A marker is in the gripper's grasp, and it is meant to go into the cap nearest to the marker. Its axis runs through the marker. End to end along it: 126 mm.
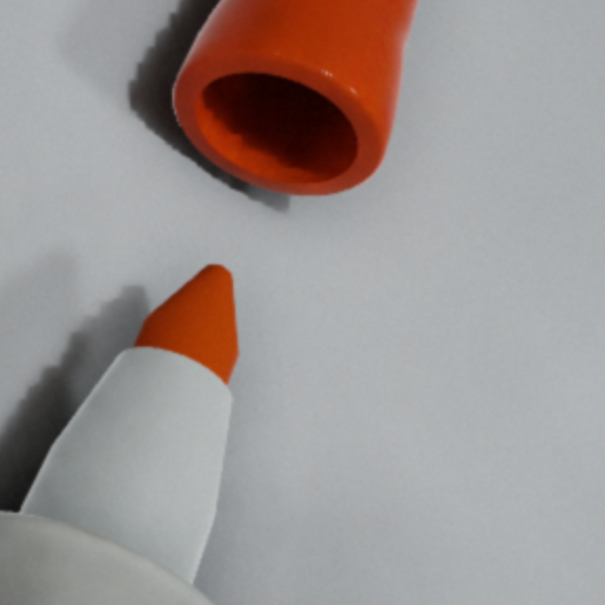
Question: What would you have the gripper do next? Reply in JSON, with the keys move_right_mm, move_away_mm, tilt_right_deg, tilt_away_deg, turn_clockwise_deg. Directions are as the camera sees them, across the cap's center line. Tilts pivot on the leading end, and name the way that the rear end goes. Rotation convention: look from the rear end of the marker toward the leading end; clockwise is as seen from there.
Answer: {"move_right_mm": 0.2, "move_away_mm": 1.7, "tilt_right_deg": 2, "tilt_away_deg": 0, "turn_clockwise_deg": 0}
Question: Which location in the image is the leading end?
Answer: (221, 265)
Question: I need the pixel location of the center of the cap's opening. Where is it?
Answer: (275, 130)
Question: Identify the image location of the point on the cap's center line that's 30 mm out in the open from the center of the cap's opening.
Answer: (124, 535)
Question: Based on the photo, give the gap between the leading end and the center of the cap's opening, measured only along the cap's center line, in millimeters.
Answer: 12
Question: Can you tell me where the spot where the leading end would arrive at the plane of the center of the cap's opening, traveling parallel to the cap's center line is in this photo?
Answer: (278, 114)
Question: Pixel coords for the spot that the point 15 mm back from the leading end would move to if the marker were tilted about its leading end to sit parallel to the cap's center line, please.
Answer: (141, 479)
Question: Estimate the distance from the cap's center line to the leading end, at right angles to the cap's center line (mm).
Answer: 2
